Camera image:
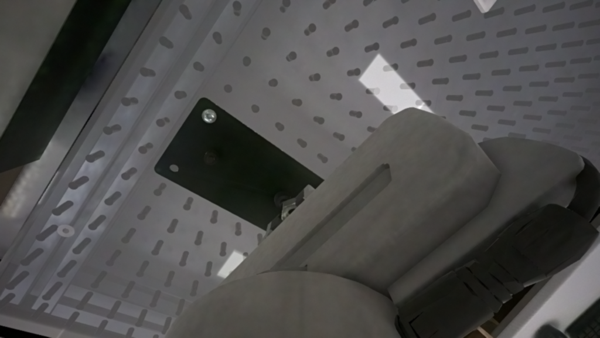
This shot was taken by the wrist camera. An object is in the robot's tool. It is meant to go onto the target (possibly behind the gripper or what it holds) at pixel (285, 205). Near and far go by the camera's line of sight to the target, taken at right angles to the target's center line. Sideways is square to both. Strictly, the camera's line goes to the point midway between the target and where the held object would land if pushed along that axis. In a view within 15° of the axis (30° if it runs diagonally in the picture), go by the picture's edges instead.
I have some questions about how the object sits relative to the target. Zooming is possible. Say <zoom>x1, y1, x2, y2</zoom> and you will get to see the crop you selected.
<zoom>240, 160, 340, 260</zoom>
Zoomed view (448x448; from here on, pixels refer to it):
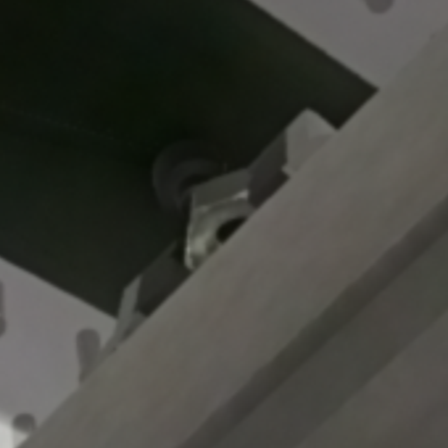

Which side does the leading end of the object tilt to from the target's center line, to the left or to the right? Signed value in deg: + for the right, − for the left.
11.3
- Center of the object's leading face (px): [242, 219]
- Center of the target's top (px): [201, 205]
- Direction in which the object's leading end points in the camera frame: [-0.03, -0.31, 0.95]
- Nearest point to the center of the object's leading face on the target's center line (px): [211, 229]
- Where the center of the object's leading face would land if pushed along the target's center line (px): [231, 195]
